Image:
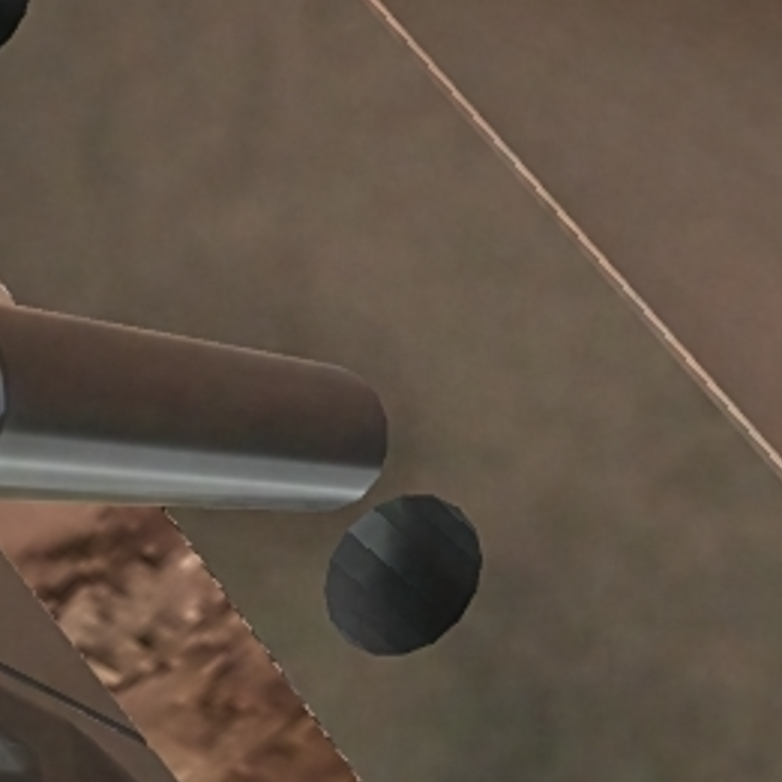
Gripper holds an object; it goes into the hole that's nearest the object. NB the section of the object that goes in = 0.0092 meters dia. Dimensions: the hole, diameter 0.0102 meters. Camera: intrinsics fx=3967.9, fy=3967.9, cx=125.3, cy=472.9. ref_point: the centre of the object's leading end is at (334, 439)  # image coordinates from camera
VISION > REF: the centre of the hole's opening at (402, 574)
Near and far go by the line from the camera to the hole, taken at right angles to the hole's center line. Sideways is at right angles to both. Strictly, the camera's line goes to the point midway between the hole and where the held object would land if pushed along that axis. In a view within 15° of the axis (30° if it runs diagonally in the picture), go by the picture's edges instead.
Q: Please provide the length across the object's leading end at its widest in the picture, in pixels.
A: 147 px

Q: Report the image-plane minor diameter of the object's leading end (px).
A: 129 px

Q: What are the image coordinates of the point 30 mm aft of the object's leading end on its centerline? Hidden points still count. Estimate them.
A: (60, 409)

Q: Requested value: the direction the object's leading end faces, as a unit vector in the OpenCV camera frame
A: [0.51, 0.04, 0.86]

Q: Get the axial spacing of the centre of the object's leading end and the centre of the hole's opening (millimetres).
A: 13.1 mm

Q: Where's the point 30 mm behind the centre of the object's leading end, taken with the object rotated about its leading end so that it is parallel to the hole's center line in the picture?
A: (73, 205)

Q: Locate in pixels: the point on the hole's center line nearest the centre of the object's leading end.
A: (303, 489)

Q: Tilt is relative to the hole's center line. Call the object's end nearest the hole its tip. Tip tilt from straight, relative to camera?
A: 13° away from the camera.

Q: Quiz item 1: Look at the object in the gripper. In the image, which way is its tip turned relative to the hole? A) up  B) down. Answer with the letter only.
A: A

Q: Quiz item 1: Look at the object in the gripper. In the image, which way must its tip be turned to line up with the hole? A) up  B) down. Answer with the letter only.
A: B

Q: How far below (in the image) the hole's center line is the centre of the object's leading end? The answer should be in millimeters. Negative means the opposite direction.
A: -3.3
